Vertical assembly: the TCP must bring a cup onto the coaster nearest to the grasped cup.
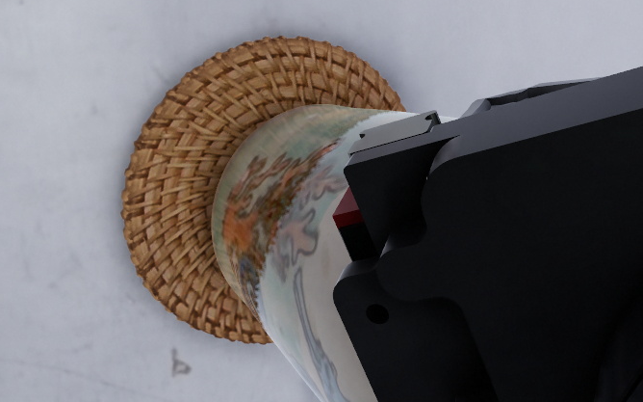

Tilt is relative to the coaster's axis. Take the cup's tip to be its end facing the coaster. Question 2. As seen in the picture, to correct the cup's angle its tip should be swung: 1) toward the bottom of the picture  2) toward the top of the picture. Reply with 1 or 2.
2
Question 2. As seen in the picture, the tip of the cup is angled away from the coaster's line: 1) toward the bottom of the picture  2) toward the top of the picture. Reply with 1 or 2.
1
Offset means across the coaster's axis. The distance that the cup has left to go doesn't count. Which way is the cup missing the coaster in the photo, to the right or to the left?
It's missing it to the right.
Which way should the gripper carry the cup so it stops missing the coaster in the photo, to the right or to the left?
It should carry it to the left.
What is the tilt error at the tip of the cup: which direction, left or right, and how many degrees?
Left, 2°
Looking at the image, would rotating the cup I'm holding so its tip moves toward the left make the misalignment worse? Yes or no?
Yes
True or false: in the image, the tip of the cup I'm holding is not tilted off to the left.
False
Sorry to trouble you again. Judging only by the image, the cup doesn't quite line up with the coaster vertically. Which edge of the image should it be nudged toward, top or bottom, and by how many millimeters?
Top, 4.9 mm
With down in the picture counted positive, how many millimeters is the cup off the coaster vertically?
4.9 mm
